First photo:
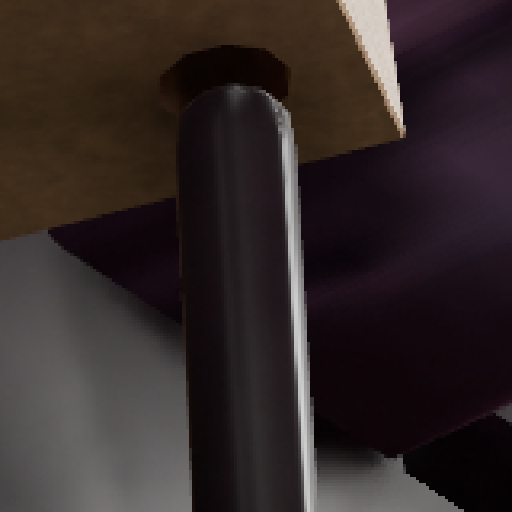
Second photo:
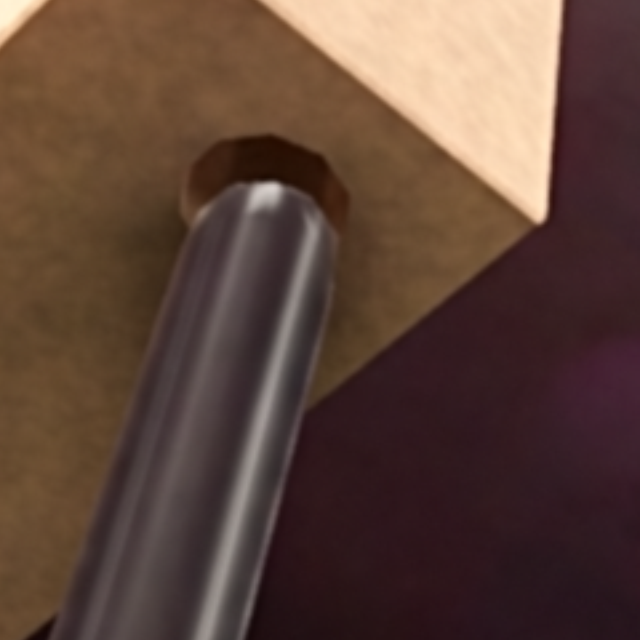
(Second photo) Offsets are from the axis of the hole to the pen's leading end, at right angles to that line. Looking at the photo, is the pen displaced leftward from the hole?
No
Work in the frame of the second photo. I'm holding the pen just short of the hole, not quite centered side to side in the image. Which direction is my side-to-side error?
Rightward.
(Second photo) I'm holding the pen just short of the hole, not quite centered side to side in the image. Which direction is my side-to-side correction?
Leftward.
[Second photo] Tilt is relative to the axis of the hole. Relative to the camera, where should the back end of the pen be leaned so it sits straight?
Toward the camera
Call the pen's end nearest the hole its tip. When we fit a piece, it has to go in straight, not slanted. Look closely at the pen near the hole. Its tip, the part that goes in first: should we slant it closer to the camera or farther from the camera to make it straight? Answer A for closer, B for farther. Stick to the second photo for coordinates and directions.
B
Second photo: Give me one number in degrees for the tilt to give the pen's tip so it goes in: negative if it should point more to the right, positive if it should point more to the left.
+3°
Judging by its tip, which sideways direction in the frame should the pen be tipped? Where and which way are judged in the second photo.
Left
